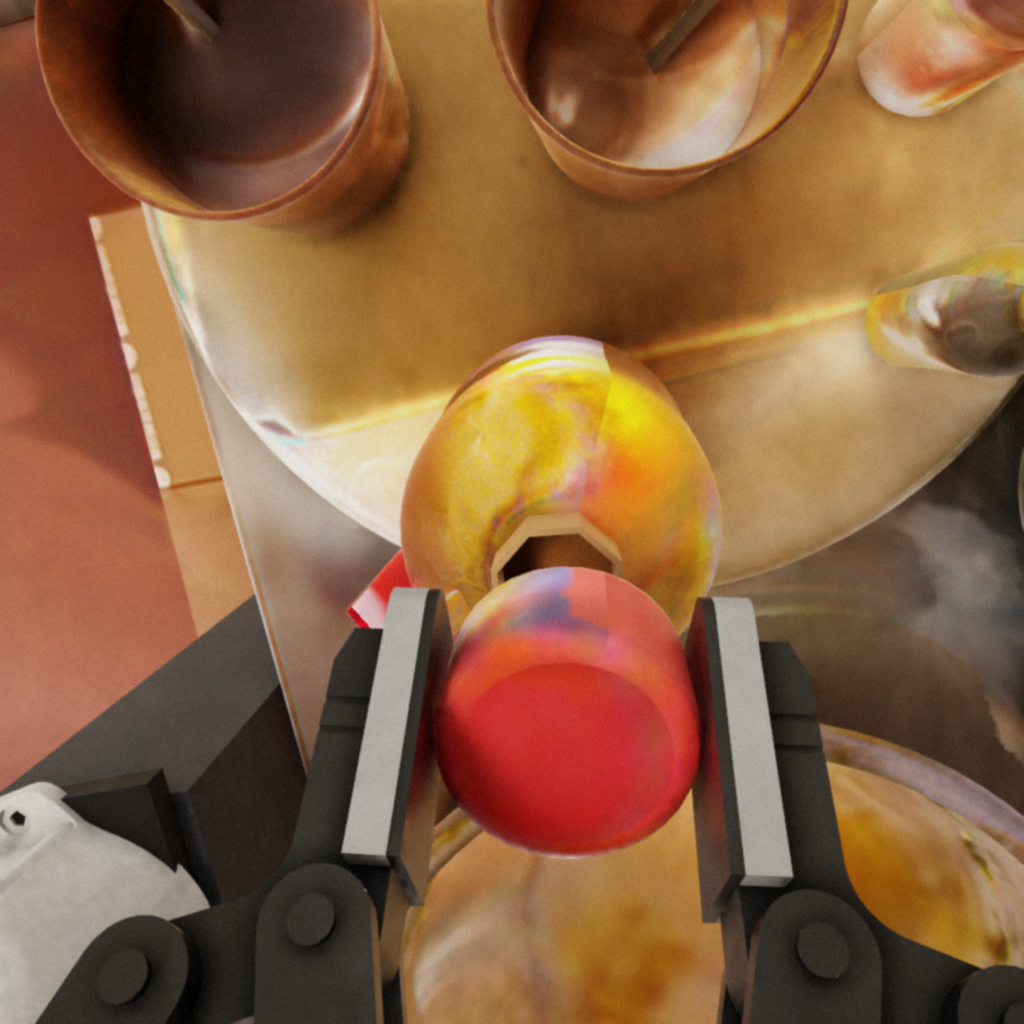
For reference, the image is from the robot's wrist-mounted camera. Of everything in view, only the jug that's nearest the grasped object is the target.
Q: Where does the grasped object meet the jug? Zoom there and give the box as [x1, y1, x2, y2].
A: [390, 400, 830, 840]
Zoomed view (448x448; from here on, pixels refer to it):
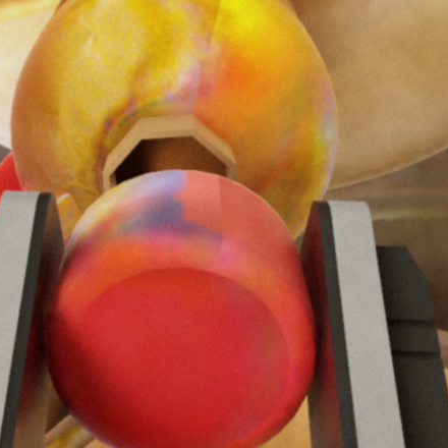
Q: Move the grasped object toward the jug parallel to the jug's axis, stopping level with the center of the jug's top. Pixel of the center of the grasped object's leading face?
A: (178, 185)
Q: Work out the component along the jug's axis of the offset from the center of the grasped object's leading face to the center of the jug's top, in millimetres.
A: 50.8 mm
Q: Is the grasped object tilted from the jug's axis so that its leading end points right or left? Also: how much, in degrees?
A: Right, 1 degree
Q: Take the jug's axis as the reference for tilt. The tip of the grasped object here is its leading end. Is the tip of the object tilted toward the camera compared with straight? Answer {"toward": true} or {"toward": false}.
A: {"toward": true}
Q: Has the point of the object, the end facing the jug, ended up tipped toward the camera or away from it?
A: Toward the camera
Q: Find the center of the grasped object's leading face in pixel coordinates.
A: (180, 275)
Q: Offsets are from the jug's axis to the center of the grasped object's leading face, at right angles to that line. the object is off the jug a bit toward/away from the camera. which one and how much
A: toward, 2.4 mm
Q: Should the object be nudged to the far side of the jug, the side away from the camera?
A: Yes
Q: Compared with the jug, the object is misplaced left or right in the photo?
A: Right
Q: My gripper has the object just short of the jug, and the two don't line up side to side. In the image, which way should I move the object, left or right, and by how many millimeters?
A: Left, 1.6 mm
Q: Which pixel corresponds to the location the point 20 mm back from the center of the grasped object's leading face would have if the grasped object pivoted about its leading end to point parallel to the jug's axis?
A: (182, 333)
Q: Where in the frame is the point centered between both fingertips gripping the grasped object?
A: (180, 264)
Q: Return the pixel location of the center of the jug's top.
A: (171, 196)
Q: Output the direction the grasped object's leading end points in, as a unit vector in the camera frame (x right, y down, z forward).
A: [0.07, -0.33, 0.94]
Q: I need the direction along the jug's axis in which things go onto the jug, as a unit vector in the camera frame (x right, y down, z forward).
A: [0.06, -0.18, 0.98]
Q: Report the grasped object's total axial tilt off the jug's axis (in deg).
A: 9 degrees
